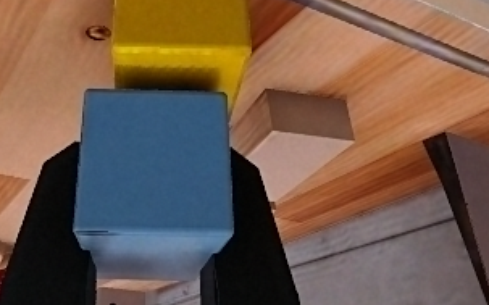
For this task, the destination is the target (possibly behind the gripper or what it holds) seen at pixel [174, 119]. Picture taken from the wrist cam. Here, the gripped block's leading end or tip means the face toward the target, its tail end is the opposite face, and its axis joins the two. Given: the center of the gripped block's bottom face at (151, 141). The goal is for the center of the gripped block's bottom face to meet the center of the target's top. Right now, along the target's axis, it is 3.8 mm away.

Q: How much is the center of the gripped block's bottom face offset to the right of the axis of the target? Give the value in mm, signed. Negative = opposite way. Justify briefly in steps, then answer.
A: Leading end at (151, 141), target at (174, 119)
Gap along the axis ≈ 3.8 mm
Pushed straight on, it lands at (151, 128)
Its miss has a component of 22.4 px to the left
Scale that way ≈ 4.0 px/mm
Offset = 22.4 / 4.0 = 5.6 mm
=> -5.6

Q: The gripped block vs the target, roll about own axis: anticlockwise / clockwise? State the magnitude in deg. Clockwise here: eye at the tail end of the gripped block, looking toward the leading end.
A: clockwise, 1 degree

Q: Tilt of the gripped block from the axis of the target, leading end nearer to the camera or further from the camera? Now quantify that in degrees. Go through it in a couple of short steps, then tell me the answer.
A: Leading end at (151, 141)
20 mm back along its center line: (150, 223)
If it were straight, that would be at (150, 222)
The difference has a component of 1.9 px further from the camera
At about 1.31 px/mm, that's 1.9 / 1.31 = 1.5 mm
Its tail end leans asin(1.5 / 20) = 4° that way, so its leading end points nearer to the camera
=> nearer, 4 degrees

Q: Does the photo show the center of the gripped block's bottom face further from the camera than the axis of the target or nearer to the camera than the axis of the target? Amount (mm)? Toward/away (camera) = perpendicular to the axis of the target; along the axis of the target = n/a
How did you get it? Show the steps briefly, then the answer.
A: Leading end at (151, 141), target at (174, 119)
Gap along the axis ≈ 3.8 mm
Pushed straight on, it lands at (151, 128)
Its miss has a component of 9.2 px further from the camera
Scale that way ≈ 1.83 px/mm
Offset = 9.2 / 1.83 = 5.0 mm
=> further, 5.0 mm
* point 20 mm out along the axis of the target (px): (174, 198)
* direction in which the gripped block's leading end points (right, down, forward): [0.01, -0.87, 0.50]
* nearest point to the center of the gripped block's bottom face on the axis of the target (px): (174, 133)
